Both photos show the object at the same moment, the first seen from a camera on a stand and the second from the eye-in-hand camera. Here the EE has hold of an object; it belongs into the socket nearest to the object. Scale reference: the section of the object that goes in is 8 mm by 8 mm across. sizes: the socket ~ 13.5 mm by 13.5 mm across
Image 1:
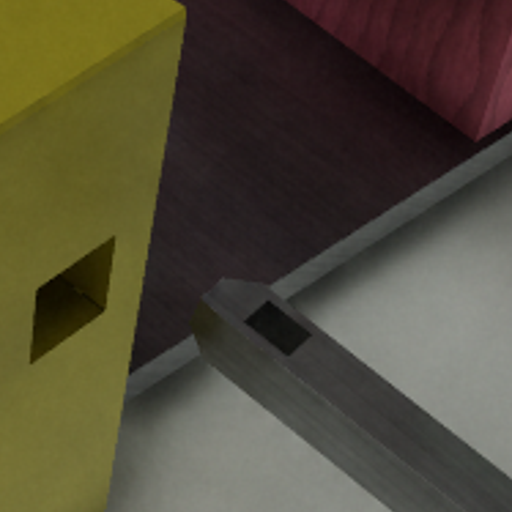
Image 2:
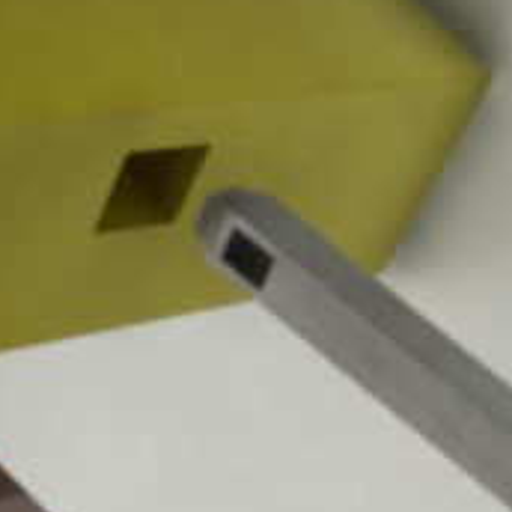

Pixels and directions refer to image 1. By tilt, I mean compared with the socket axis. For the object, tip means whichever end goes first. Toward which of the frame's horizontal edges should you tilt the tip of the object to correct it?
Toward the bottom edge
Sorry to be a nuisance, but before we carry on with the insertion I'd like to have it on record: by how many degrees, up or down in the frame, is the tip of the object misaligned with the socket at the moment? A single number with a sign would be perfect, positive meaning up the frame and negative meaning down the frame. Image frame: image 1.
+2°
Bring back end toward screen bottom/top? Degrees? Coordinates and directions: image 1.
Toward screen top, 2°
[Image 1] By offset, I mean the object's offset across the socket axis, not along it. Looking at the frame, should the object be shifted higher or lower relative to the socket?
Lower
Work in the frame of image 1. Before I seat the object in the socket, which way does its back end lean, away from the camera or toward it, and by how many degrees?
Away from the camera, by 10 degrees.
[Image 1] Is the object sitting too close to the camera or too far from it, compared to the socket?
Too far
